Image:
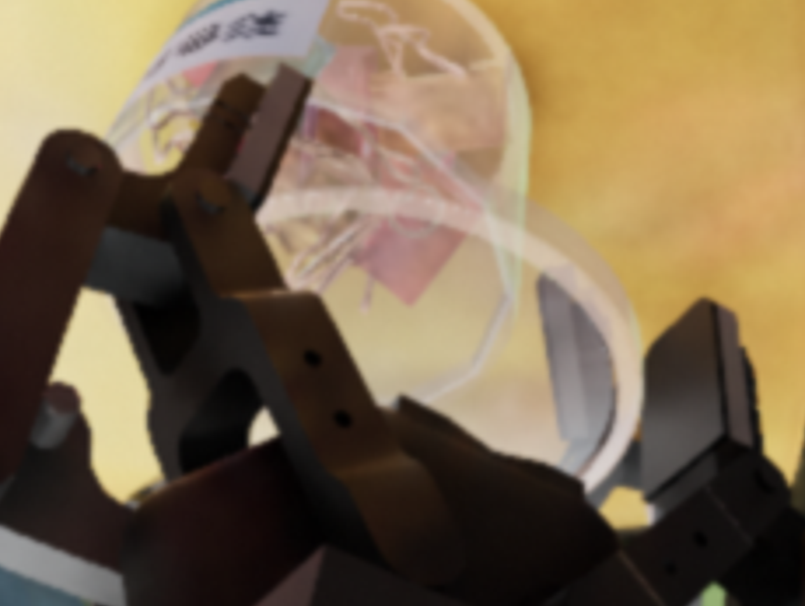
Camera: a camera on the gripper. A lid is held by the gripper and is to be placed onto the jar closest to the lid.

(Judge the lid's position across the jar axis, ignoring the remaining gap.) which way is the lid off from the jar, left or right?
right
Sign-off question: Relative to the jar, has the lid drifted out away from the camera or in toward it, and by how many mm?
Out away from the camera, 3 mm
